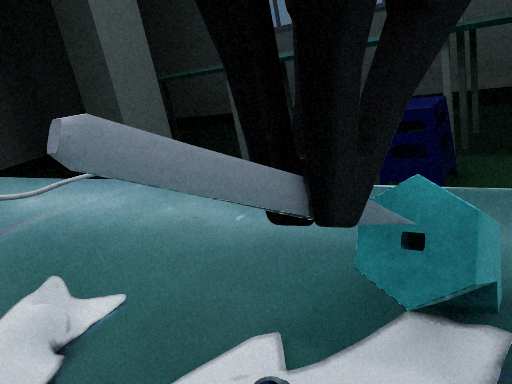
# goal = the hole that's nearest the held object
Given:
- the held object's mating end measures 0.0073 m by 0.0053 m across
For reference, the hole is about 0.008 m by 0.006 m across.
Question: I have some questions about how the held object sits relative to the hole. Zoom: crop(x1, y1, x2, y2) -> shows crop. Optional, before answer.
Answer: crop(340, 180, 440, 280)
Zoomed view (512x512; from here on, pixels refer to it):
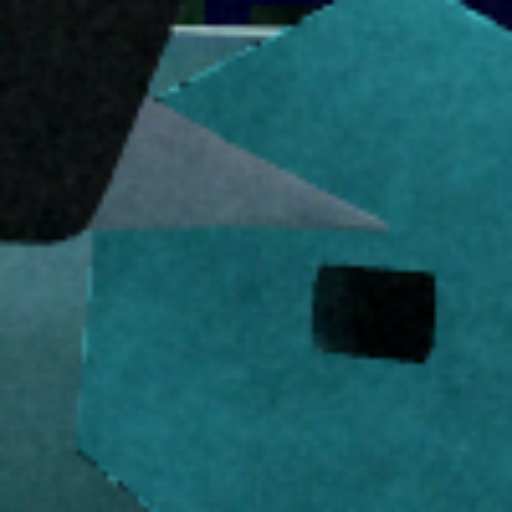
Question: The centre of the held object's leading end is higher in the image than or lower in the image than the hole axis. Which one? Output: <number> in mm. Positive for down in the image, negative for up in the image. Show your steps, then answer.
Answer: Leading end at [338, 224], hole at [372, 312]
Gap along the axis ≈ 12.5 mm
Pushed straight in, it lands at [394, 239]
Its miss has a component of 76.4 px up in the image
Scale that way ≈ 15.09 px/mm
Offset = 76.4 / 15.09 = 5.1 mm
Final answer: -5.1
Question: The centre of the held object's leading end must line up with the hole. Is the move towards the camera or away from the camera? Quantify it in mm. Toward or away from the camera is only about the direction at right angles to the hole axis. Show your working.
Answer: Leading end at [338, 224], hole at [372, 312]
Gap along the axis ≈ 12.5 mm
Pushed straight in, it lands at [394, 239]
Its miss has a component of 6.0 px towards the camera
Scale that way ≈ 15.49 px/mm
Offset = 6.0 / 15.49 = 0.4 mm
Final answer: 0.4 mm away
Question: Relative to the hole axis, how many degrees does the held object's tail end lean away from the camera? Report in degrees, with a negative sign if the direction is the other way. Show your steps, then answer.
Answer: If it were straight, the held object would be seen about 17° from end-on
It's seen about 20° from end-on
Its tail end leans 20 - 17 = 3° away from the camera, so its leading end points towards the camera
Final answer: +3
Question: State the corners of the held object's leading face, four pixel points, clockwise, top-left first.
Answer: [290, 214], [388, 220], [387, 233], [289, 227]
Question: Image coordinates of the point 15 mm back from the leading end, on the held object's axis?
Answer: [246, 201]
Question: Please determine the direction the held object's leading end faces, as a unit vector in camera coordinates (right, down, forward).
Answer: [0.61, 0.14, 0.78]
